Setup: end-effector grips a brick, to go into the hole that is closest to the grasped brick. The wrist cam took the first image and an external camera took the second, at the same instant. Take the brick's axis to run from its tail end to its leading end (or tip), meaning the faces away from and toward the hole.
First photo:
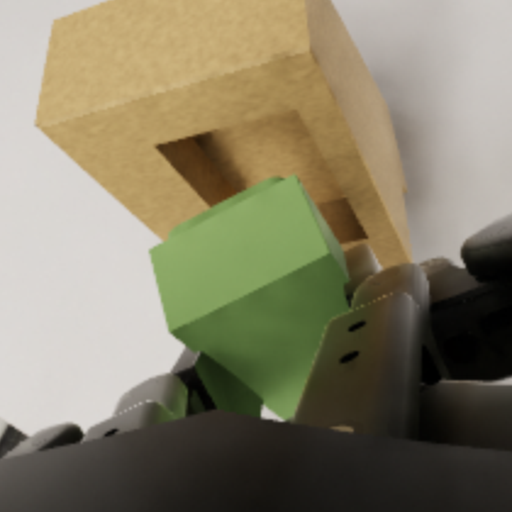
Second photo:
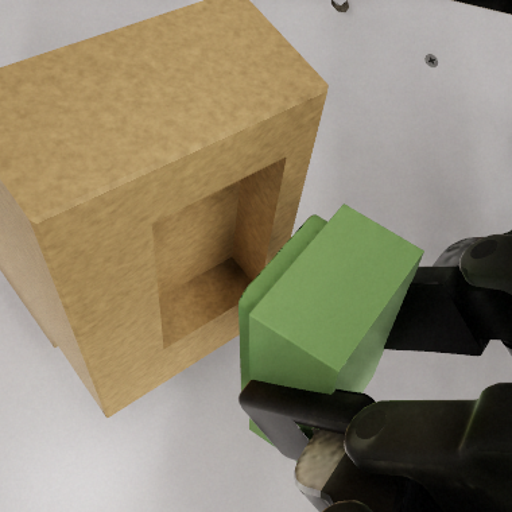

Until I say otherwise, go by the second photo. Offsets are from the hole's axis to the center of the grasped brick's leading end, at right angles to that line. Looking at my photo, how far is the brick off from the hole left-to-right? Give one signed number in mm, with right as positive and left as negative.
+2.5 mm
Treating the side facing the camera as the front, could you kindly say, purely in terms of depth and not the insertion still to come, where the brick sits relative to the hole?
In front of it
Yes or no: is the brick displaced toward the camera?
Yes
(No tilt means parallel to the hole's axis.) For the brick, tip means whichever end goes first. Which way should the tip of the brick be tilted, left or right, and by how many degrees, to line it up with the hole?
Right, 18 degrees
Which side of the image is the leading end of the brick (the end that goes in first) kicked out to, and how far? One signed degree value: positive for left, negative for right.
18°
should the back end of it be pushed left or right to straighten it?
left
